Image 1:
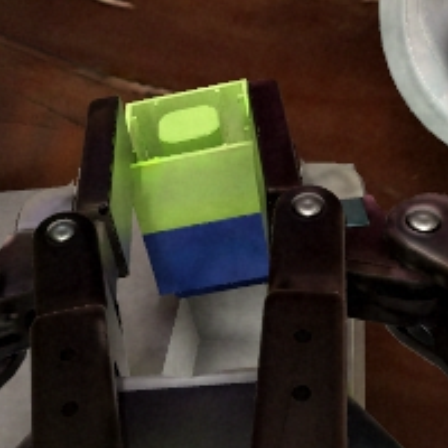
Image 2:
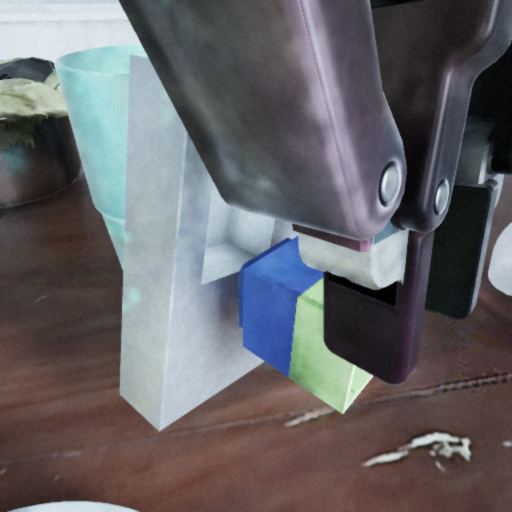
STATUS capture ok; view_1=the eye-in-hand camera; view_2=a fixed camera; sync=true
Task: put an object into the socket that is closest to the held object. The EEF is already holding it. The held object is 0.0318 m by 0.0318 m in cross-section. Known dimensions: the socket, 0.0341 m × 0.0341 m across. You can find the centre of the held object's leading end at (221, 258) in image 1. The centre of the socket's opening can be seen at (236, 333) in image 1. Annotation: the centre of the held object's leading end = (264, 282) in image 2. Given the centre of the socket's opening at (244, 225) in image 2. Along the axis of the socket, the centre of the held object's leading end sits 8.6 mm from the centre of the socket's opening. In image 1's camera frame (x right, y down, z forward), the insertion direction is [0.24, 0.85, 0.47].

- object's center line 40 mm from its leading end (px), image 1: (190, 131)
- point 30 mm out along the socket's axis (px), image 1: (212, 240)
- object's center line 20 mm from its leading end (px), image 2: (312, 308)
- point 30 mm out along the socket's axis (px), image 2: (322, 258)
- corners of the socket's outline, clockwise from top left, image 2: (213, 177), (283, 170), (267, 260), (200, 285)
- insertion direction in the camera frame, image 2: [-0.76, -0.36, 0.54]
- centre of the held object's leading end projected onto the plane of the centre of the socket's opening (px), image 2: (245, 272)
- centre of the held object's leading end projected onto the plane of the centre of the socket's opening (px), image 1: (227, 282)

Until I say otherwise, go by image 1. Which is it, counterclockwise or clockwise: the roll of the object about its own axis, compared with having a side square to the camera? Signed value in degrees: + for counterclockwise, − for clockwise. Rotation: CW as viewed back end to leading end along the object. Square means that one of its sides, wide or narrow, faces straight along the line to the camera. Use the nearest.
-5

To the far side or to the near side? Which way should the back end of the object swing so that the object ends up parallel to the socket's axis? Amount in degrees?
near side, 1 deg

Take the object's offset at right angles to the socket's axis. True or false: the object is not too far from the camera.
False

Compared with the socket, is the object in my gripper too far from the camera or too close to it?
It's too far from the camera.

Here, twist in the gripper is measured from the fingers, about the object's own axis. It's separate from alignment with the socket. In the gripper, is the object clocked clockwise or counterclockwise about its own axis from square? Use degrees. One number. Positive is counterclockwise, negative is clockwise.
2

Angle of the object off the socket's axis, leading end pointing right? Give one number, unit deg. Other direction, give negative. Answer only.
-1

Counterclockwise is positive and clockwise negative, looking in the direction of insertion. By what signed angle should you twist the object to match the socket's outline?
-12°
